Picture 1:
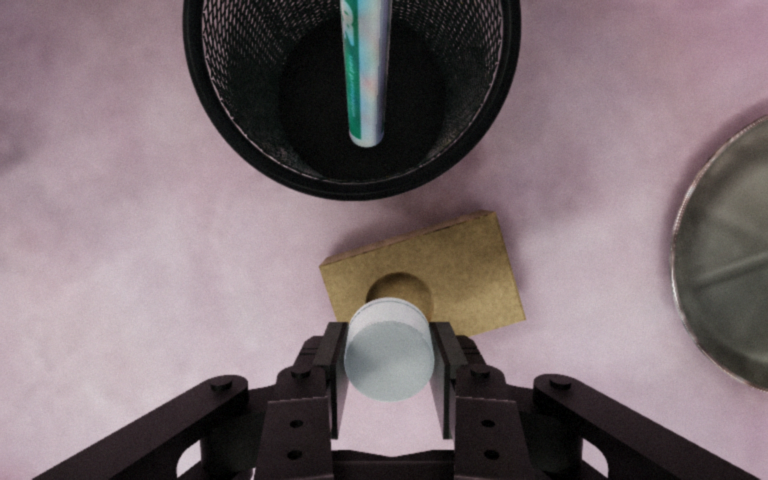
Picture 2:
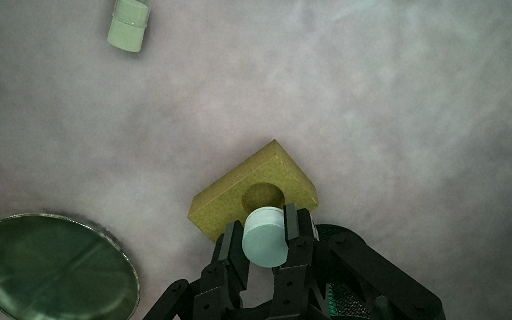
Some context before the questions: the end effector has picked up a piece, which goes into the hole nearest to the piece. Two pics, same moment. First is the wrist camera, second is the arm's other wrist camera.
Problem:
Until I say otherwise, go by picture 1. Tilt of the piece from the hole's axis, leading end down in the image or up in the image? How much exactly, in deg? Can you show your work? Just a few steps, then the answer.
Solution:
Leading end at (388, 336)
10 mm back along its center line: (389, 349)
If it were straight, that would be at (389, 345)
The difference has a component of 4.0 px down in the image
At about 2.88 px/mm, that's 4.0 / 2.88 = 1.4 mm
Its rear end leans asin(1.4 / 10) = 8° that way, so its leading end points up in the image
Answer: up, 8°
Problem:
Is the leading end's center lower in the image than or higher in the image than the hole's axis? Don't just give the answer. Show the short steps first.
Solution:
Leading end at (388, 336), hole at (399, 306)
Gap along the axis ≈ 35.3 mm
Pushed straight in, it lands at (388, 309)
Its miss has a component of 3.7 px down in the image
Scale that way ≈ 2.23 px/mm
Offset = 3.7 / 2.23 = 1.7 mm
Answer: lower
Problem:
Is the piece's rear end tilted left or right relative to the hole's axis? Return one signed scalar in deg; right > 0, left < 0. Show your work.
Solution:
Leading end at (388, 336)
10 mm back along its center line: (389, 349)
If it were straight, that would be at (389, 345)
The difference has a component of 0.0 px left
At about 2.98 px/mm, that's 0.0 / 2.98 = 0.0 mm
Its rear end leans asin(0.0 / 10) = 0° that way
Answer: 0
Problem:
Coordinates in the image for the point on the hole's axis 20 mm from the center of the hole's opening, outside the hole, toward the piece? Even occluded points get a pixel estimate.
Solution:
(400, 319)
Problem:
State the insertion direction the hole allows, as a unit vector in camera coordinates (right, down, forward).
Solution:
[0.01, -0.11, 0.99]
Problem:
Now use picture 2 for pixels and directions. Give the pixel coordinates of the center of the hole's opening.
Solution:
(263, 201)
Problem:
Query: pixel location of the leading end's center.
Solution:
(269, 228)
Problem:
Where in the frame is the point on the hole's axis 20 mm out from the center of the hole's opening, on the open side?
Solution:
(262, 218)
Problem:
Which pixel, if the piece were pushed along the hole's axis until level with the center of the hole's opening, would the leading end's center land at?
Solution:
(268, 197)
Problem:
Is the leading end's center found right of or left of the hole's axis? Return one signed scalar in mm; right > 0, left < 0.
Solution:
3.9
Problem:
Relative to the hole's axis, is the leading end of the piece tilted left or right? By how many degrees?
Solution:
right, 3°
